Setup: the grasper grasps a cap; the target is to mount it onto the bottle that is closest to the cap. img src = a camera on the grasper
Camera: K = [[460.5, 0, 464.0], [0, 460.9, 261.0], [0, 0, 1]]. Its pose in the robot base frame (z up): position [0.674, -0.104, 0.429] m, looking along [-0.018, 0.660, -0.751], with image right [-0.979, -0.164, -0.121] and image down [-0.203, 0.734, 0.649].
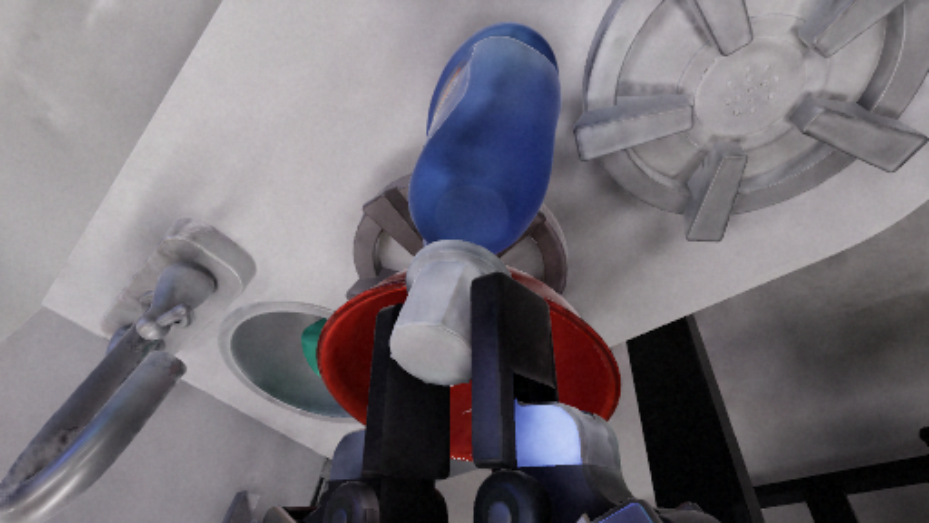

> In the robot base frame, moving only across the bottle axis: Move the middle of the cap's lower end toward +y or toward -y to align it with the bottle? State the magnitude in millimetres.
5.1 mm +y
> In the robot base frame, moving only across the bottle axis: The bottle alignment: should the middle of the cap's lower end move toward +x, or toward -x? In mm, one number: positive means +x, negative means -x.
0.6
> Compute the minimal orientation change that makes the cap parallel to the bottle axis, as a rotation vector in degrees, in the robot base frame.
[-1, -8, 0]
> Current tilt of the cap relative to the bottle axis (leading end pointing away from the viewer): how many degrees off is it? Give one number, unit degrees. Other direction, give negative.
1
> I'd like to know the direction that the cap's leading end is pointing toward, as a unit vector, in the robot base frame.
[-0.13, 0.02, -0.99]
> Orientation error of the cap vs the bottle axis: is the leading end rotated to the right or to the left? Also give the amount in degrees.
8 degrees right
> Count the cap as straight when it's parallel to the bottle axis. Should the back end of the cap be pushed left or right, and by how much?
Right, 8°
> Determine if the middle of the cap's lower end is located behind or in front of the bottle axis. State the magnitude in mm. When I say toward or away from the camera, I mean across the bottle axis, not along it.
5.1 mm in front
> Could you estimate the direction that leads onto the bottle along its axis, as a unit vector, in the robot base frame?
[0.00, 0.00, -1.00]
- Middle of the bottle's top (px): (470, 218)
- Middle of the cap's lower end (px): (461, 282)
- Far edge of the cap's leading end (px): (454, 318)
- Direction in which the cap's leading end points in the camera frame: [0.25, -0.60, 0.76]
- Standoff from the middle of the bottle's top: 33.5 mm
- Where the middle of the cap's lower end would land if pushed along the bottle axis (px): (475, 205)
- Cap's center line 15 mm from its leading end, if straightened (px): (453, 329)
